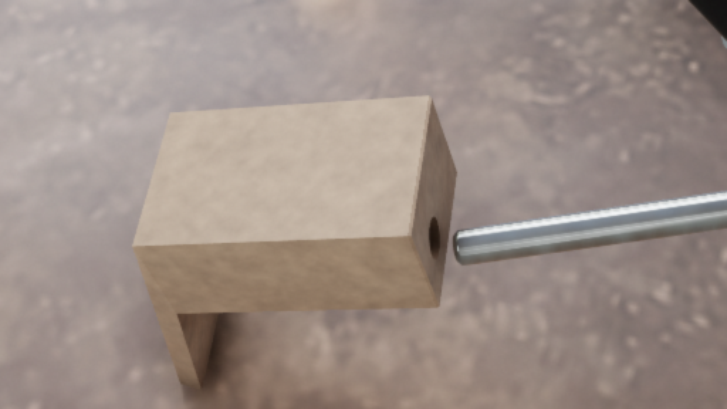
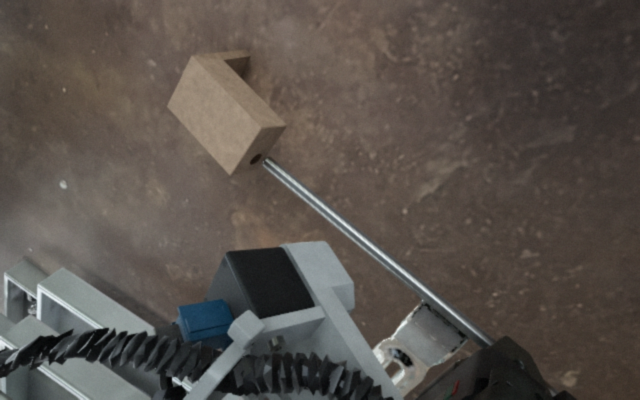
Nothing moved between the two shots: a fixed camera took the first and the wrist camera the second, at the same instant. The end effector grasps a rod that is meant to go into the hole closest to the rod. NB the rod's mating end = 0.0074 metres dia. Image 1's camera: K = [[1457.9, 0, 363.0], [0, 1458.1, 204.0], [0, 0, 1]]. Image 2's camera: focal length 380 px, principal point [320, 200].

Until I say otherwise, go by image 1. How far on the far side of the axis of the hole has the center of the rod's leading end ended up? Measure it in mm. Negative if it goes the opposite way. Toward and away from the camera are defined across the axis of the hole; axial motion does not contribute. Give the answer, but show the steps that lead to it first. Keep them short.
Image 1: leading end at [455, 248], hole at [434, 238]
Image 2: leading end at [265, 160], hole at [255, 159]
Let g be the gap along the axis, d the offset away from image 1's camera, and s the offset downward in image 1
s ≈ 2.3 mm
In image 1 it looks 4.1 mm out along the axis: 0.97 g + 0.24 d = 4.1
In image 2 it looks 3.4 mm across the axis (right is positive): 0.92 d - 0.39 s = 3.4
Solving: g = 3.1 mm, d = 4.7 mm
Answer: 4.7

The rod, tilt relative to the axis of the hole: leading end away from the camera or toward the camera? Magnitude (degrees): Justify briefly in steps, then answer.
If it were straight, the rod would be seen about 77° from end-on
It's seen about 81° from end-on
Its tail end leans 81 - 77 = 4° away from the camera, so its leading end points toward the camera
Answer: toward, 4 deg
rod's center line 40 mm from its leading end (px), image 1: [653, 219]
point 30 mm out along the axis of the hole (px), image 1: [584, 232]
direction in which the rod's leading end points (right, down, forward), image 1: [-0.97, 0.15, 0.21]
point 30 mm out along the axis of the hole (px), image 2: [290, 196]
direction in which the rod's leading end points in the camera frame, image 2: [-0.75, -0.61, 0.24]
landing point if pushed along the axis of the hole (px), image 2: [261, 157]
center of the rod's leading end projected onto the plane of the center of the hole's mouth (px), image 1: [440, 249]
